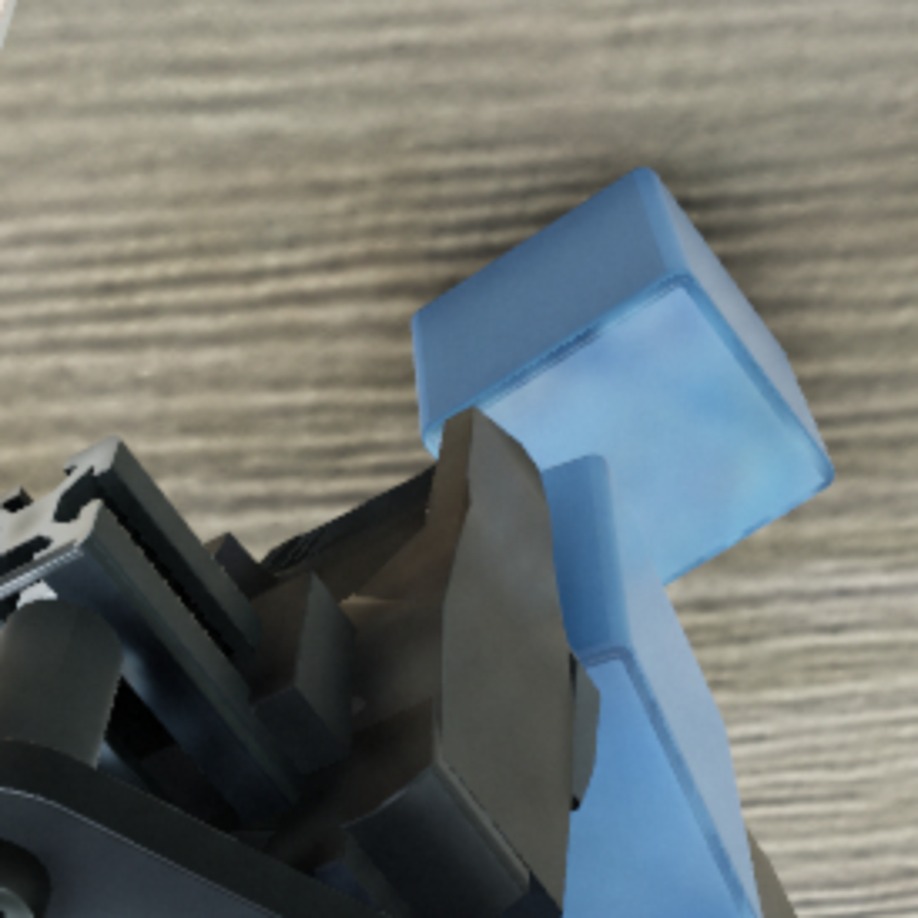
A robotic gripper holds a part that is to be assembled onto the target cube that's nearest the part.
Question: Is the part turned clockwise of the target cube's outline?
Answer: Yes.
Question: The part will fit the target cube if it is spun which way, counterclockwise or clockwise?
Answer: counterclockwise
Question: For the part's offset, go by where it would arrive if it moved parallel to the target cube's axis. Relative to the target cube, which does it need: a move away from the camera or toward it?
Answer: away
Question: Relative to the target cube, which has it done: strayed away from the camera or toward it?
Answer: toward
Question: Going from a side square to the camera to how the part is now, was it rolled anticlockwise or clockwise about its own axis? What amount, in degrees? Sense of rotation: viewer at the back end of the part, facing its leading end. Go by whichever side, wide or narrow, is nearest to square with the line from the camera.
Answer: 19° anticlockwise
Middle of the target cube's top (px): [631, 461]
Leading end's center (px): [494, 649]
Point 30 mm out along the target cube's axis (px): [674, 626]
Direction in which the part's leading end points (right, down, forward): [0.02, -0.51, 0.86]
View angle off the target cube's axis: 29°
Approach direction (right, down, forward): [-0.02, -0.48, 0.88]
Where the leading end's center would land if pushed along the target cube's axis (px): [466, 435]
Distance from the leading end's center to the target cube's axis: 16.3 mm
